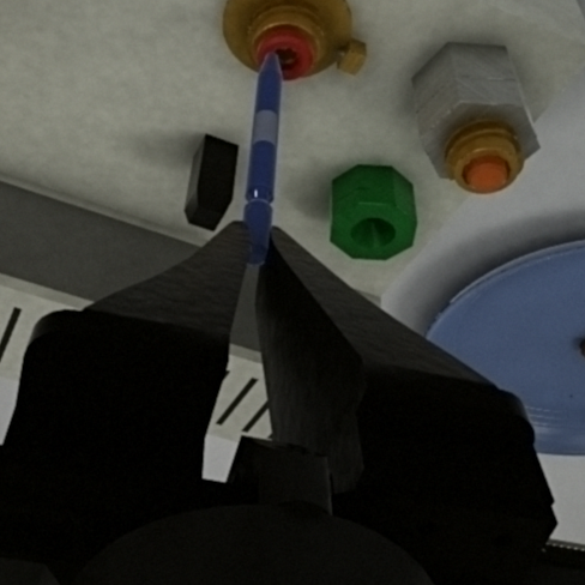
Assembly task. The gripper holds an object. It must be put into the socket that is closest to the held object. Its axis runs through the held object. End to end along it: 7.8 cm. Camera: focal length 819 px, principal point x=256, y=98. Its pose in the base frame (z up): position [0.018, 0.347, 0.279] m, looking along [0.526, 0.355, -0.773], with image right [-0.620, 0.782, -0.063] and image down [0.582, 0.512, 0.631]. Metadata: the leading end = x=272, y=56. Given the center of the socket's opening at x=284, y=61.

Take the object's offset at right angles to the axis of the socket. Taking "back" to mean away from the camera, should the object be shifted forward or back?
back
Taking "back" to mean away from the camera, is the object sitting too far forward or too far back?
too far forward
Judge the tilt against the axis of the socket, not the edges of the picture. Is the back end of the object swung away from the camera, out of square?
Yes
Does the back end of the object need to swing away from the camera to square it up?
No
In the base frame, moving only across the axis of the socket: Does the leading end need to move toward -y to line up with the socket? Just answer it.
no
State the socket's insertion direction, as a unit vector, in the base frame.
[0.00, 0.00, -1.00]
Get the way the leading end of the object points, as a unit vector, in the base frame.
[-0.06, -0.04, -1.00]
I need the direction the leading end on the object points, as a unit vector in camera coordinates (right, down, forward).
[0.07, -0.68, 0.73]
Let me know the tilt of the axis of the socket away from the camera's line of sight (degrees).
37
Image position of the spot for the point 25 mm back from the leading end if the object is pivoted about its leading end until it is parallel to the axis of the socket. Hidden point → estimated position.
x=267, y=106
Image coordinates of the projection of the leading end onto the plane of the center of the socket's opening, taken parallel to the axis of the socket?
x=272, y=51
